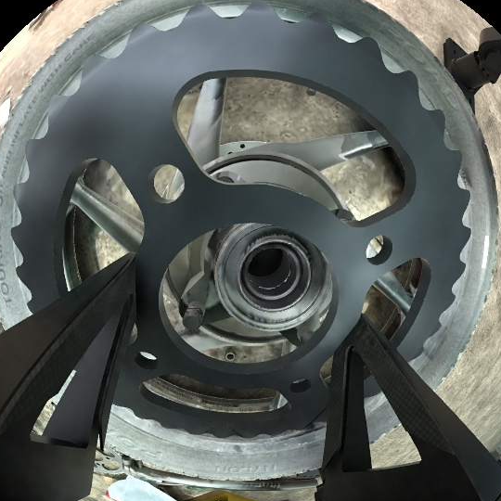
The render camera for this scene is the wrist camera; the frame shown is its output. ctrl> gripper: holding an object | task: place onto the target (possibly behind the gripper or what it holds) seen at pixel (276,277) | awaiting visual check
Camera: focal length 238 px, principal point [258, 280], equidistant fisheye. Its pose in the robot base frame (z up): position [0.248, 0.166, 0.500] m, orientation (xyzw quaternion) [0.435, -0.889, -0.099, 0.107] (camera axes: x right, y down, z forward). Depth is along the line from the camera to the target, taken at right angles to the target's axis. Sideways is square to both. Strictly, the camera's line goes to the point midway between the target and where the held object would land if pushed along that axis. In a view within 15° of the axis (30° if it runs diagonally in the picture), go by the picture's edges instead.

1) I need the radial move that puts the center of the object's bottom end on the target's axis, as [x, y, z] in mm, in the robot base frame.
[-6.9, -12.2, 0.0]
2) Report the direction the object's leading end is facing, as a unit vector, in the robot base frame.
[0.16, -0.14, -0.98]
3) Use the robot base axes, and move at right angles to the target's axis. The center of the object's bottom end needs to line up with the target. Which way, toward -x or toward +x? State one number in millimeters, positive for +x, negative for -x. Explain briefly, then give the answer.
Move to the right ≈ 13.6 mm, along [-0.26, -0.96, 0.00]
Move away from the viewer ≈ 3.4 mm, along [-0.96, 0.26, 0.00]
x: 13.6 × -0.26 + 3.4 × -0.96 = -6.8 mm
Final answer: -6.8
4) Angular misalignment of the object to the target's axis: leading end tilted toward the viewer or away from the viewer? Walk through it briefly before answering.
Leading end at [249, 304]
10 mm back along its center line: [251, 322]
If it were straight, that would be at [251, 316]
The difference has a component of 5.8 px away from the viewer
At about 2.99 px/mm, that's 5.8 / 2.99 = 1.9 mm
Its tail end leans asin(1.9 / 10) = 11° that way, so its leading end points toward the viewer
Final answer: toward
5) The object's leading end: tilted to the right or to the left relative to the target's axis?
right
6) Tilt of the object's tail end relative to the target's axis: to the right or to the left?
left
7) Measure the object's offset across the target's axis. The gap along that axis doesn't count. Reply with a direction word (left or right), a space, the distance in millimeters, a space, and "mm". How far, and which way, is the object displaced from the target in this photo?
left 13.6 mm
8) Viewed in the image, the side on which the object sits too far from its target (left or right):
Left
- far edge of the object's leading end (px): [309, 420]
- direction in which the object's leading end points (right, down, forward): [-0.09, -0.47, 0.88]
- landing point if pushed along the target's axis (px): [245, 282]
